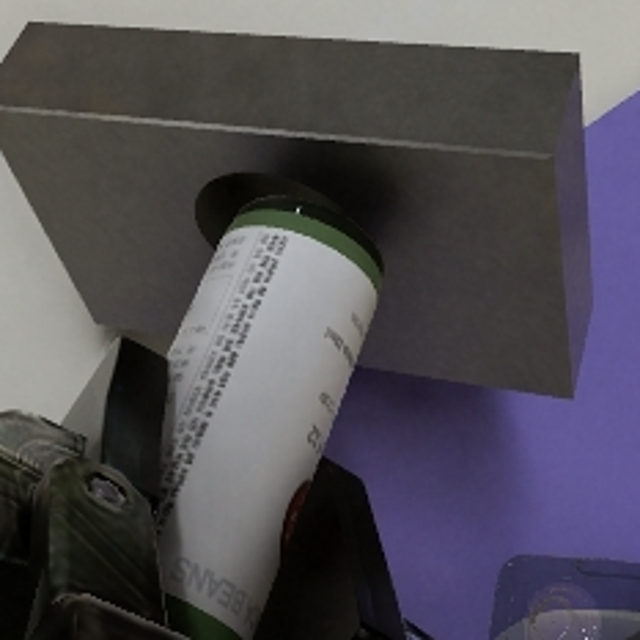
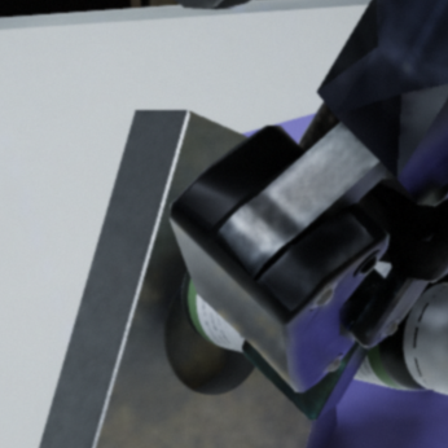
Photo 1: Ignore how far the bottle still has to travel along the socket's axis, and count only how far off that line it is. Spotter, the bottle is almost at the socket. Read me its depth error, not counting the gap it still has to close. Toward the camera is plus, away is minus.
+8.8 mm
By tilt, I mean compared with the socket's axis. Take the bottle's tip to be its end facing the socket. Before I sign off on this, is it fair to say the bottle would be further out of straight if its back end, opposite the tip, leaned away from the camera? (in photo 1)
Yes
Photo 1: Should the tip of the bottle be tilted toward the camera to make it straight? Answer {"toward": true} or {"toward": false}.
{"toward": false}
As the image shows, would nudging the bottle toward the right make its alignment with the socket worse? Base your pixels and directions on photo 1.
Yes
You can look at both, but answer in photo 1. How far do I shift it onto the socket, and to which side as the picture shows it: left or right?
4.7 mm to the left
